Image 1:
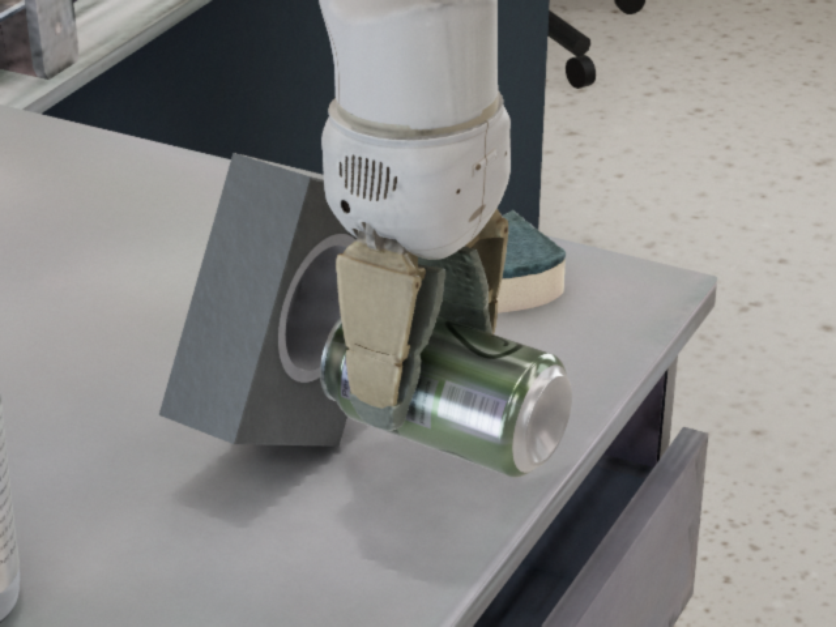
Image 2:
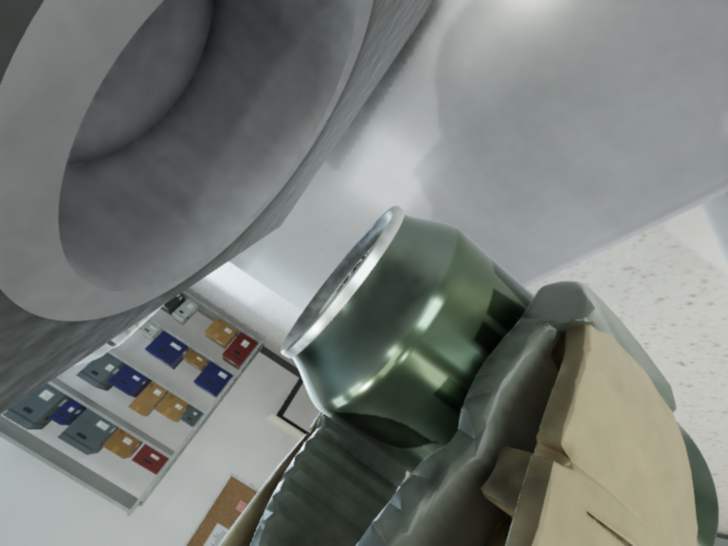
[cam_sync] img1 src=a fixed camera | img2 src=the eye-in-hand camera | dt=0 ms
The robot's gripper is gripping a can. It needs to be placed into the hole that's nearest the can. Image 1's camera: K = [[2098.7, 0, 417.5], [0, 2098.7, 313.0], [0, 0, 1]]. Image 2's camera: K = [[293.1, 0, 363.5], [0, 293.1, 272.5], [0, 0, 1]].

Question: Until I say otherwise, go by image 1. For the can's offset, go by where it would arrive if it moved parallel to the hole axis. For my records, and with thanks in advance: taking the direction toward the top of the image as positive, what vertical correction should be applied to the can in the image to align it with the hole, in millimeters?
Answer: +18 mm

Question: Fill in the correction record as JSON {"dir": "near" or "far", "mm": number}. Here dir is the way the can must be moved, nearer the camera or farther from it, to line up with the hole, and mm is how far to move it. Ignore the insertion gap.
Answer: {"dir": "far", "mm": 16}
